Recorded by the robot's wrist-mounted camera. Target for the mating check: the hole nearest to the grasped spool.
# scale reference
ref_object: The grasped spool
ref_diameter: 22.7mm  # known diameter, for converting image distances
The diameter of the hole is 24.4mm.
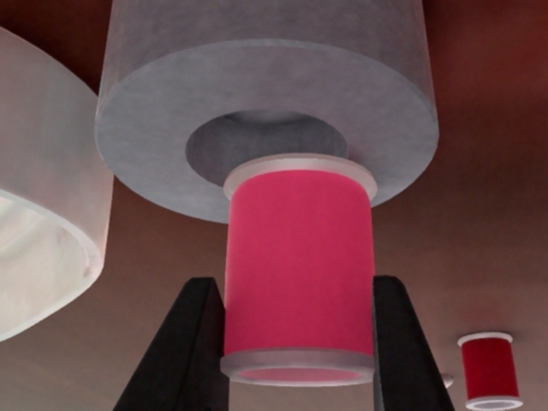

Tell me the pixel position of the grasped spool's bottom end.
[300, 185]

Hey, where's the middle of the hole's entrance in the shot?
[266, 156]

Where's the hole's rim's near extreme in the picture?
[264, 108]

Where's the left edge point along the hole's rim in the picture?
[185, 156]

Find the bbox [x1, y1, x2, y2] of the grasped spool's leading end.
[224, 151, 377, 213]

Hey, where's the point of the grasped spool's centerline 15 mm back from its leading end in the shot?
[299, 283]

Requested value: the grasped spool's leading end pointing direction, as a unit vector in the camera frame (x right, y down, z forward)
[0.02, -0.93, 0.37]

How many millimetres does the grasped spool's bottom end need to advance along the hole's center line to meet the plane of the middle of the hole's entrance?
4.3 mm

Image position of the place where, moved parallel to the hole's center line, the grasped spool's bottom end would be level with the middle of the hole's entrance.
[299, 161]

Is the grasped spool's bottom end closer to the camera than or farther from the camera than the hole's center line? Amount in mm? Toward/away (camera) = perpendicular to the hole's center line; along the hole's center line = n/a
1.5 mm farther

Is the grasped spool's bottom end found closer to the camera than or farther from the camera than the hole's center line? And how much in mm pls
1.5 mm farther

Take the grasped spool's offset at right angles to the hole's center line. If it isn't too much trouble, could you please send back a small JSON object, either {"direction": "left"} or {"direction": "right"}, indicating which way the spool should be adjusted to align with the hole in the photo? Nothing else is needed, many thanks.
{"direction": "left"}

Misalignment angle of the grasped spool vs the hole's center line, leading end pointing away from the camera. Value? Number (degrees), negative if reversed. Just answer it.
-5

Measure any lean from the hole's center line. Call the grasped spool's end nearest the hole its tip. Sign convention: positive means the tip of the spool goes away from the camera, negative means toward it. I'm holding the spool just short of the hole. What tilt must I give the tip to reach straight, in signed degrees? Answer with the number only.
5

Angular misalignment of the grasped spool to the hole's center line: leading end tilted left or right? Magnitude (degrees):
1 deg right
